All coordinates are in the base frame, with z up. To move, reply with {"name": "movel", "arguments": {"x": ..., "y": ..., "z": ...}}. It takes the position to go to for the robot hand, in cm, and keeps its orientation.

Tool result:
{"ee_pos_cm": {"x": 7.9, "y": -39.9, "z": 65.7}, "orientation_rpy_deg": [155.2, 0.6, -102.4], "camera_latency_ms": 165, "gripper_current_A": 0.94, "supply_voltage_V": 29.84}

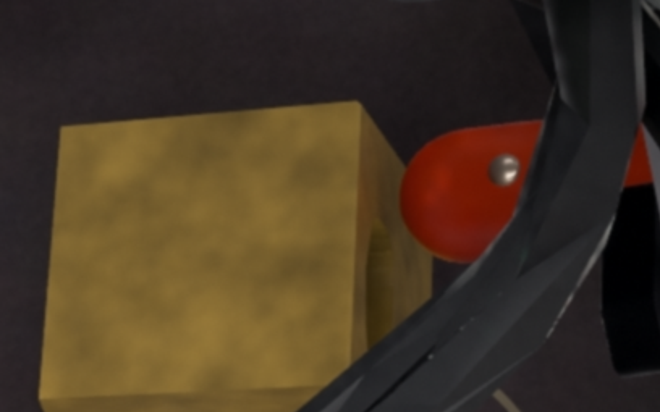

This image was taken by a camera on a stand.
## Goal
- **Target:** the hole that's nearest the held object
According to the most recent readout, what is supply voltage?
29.84 V
